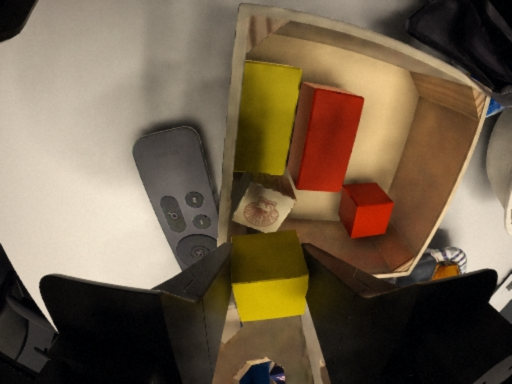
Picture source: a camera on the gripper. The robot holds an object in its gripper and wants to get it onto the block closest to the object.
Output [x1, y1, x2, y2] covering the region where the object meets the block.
[140, 160, 360, 380]
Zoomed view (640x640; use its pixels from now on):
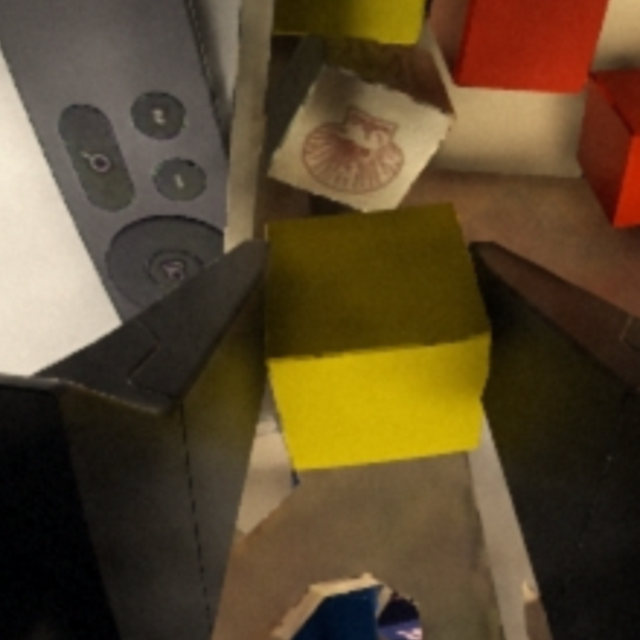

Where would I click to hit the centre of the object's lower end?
(364, 276)

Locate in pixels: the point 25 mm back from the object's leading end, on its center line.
(382, 400)

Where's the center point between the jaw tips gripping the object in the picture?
(355, 274)

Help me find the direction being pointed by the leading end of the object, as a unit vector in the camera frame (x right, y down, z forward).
[-0.07, -0.52, 0.85]

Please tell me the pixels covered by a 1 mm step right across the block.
5.0

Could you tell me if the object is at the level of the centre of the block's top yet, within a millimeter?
no

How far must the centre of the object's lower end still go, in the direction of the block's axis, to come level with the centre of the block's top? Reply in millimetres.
33.7 mm

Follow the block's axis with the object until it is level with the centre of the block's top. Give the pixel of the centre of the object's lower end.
(349, 157)

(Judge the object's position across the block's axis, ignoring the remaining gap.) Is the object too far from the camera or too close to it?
Too far from the camera, by 1.9 mm.

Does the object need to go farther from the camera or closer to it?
Closer to the camera, by 1.9 mm.

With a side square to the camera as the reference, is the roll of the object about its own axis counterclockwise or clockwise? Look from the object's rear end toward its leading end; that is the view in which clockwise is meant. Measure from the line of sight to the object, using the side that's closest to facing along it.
clockwise

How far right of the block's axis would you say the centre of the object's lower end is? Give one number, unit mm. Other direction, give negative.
-2.3

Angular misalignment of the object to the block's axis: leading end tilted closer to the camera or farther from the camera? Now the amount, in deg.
closer, 1 degree

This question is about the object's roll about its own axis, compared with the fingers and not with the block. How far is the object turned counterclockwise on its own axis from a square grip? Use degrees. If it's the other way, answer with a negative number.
6

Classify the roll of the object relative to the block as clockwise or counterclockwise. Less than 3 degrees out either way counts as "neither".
counterclockwise

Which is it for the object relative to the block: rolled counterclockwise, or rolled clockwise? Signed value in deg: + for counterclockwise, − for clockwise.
31
